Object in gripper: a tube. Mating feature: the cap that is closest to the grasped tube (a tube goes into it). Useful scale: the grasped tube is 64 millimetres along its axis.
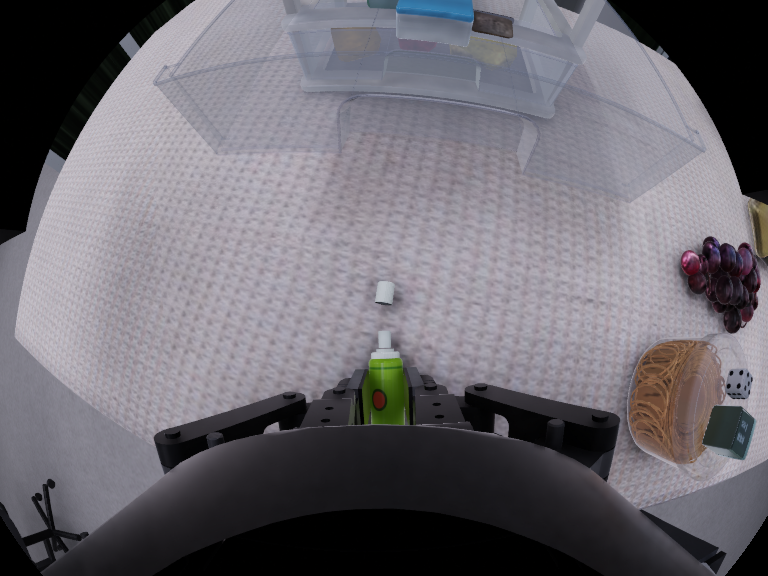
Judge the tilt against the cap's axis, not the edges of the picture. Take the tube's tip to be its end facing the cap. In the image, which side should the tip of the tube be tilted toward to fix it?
Right

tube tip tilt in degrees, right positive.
-11

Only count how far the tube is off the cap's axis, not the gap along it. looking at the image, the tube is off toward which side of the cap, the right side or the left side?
the right side

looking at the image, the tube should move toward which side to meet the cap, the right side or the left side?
the left side

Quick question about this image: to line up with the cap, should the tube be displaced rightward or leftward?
It should be displaced leftward.
